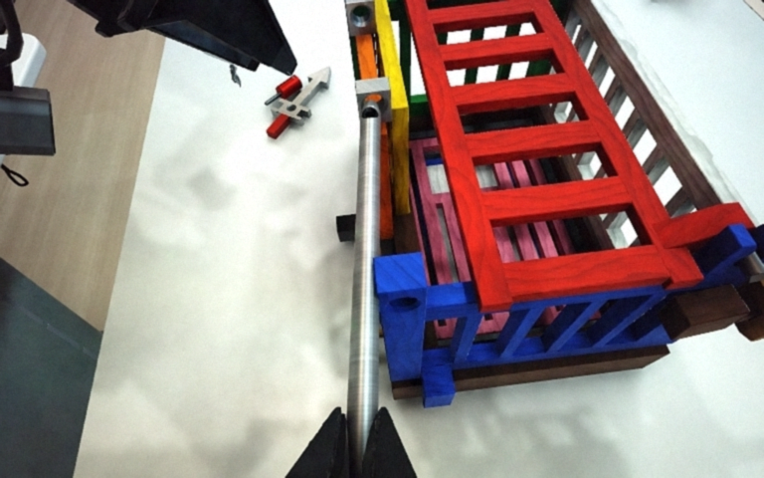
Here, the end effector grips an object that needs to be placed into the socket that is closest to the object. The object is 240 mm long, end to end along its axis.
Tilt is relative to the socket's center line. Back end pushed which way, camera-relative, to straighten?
Away from the camera.

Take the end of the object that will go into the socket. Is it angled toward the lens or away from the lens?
Away from the lens

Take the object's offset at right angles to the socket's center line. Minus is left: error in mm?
-1 mm

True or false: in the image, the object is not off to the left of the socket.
False

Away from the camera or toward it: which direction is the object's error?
Toward the camera.

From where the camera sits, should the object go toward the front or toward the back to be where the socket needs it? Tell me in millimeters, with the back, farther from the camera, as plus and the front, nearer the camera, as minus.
+2 mm

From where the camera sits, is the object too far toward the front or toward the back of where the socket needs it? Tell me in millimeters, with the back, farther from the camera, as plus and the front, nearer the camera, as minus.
-2 mm

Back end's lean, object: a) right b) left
b

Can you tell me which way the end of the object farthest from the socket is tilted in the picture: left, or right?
Left

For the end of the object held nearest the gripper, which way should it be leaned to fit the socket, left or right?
right
